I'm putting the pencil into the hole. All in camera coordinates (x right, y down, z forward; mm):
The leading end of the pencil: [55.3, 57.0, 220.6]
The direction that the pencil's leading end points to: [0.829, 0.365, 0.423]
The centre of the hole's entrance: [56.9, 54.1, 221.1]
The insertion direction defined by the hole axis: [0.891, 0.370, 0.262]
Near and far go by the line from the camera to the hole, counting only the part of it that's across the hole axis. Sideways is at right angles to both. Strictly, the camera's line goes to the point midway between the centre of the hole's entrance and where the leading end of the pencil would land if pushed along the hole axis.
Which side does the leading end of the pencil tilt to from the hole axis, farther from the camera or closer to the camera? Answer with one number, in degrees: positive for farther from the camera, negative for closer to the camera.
10
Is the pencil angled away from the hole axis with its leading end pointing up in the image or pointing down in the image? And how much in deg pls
0 degrees
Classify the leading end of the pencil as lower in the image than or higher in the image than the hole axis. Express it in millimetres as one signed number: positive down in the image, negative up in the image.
3.3
